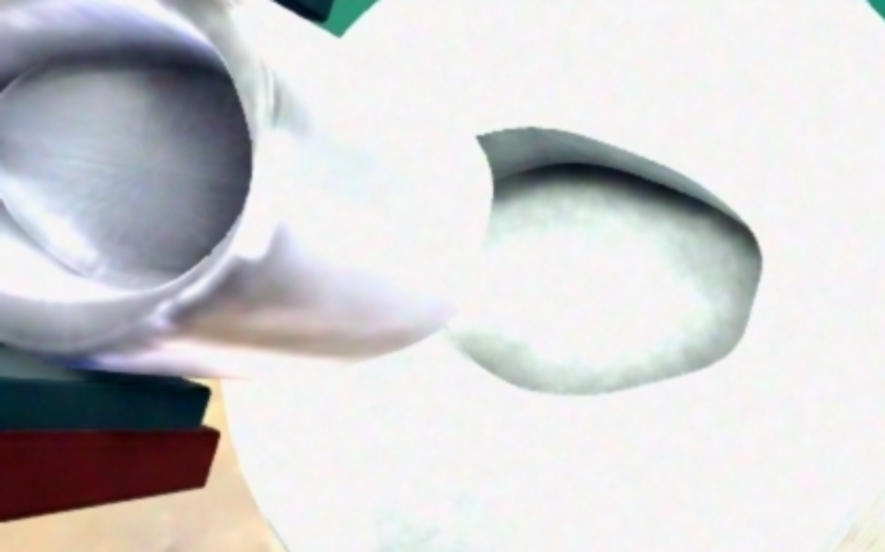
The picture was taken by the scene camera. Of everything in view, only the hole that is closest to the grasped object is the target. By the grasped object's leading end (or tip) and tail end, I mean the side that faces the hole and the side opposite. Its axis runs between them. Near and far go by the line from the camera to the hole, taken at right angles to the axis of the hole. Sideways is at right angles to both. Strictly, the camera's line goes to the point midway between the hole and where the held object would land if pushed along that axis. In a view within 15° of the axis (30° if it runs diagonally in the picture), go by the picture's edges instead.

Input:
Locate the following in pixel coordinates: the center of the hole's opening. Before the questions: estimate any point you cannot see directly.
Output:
[552, 258]
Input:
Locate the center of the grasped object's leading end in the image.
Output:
[252, 200]
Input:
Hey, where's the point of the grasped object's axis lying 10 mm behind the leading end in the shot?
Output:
[126, 161]
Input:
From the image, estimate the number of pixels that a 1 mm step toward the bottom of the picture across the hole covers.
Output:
9.0
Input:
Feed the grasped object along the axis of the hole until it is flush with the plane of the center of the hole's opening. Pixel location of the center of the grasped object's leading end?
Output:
[490, 306]
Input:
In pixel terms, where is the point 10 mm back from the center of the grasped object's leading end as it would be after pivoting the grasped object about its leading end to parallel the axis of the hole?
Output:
[141, 151]
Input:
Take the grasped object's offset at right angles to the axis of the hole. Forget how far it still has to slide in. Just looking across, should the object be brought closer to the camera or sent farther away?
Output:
closer
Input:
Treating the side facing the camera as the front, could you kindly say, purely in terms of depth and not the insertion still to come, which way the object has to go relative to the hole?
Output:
Toward the front
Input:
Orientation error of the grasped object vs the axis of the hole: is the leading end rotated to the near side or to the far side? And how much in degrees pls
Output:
near side, 5°
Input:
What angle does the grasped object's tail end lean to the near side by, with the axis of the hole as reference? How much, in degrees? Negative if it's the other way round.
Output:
-5
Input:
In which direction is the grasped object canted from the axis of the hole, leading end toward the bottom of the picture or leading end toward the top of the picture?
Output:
up
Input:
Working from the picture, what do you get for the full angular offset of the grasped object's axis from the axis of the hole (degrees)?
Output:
8°
